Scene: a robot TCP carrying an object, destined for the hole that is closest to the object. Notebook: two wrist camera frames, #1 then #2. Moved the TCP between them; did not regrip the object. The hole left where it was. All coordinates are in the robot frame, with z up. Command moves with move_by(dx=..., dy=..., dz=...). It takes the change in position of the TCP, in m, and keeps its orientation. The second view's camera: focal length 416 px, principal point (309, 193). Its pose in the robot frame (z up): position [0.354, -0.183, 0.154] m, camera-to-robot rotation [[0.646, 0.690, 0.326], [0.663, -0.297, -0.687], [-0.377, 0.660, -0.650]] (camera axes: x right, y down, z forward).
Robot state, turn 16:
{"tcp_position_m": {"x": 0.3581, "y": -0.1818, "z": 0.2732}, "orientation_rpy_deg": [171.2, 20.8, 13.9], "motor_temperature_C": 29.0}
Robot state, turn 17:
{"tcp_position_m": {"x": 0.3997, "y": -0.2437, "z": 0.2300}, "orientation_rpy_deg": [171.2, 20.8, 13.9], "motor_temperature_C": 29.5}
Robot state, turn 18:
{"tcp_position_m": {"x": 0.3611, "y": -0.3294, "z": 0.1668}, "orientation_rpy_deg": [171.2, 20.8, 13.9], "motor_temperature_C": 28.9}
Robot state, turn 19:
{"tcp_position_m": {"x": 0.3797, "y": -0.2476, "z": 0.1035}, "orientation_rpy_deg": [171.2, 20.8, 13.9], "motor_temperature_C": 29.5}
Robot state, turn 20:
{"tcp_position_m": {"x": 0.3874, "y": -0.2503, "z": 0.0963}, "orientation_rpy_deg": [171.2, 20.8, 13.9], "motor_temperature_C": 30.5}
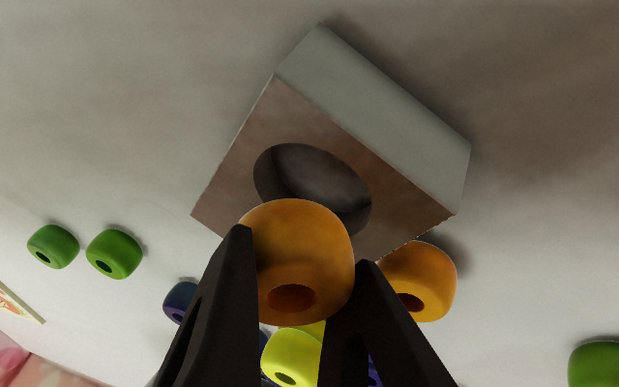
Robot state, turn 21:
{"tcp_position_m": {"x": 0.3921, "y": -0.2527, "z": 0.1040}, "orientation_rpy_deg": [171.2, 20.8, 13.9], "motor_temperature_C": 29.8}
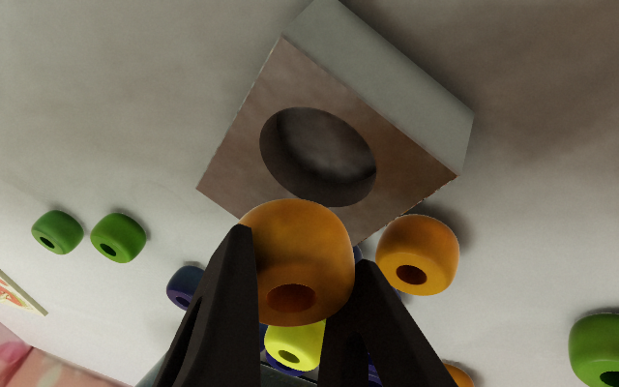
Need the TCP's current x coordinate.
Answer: 0.3921 m
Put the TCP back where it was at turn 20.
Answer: move_by(dx=-0.0047, dy=0.0024, dz=-0.0077)
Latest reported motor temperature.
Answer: 29.8 C
